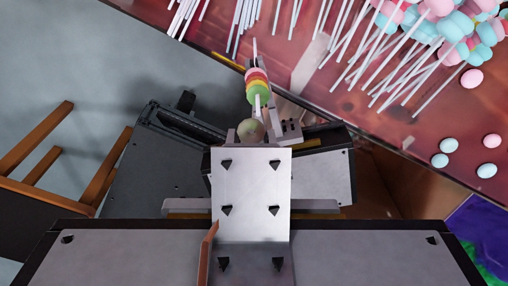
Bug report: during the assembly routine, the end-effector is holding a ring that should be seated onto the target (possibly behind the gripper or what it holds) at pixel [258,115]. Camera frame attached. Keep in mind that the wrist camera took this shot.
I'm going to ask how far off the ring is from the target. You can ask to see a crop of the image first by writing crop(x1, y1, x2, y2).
crop(210, 80, 310, 180)
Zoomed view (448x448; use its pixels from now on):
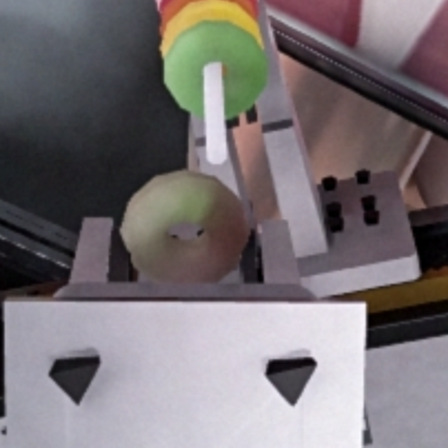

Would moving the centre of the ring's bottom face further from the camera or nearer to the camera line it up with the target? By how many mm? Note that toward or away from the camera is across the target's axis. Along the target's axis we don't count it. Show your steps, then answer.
Leading end at [185, 216], target at [216, 156]
Gap along the axis ≈ 17.3 mm
Pushed straight on, it lands at [186, 158]
Its miss has a component of 1.6 px further from the camera
Scale that way ≈ 5.66 px/mm
Offset = 1.6 / 5.66 = 0.3 mm
Answer: 0.3 mm nearer

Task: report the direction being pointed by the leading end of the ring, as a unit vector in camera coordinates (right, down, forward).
[0.00, -0.56, 0.83]

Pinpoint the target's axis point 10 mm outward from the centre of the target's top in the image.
[216, 189]

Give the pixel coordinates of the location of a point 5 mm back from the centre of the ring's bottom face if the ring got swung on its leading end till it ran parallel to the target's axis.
[185, 235]
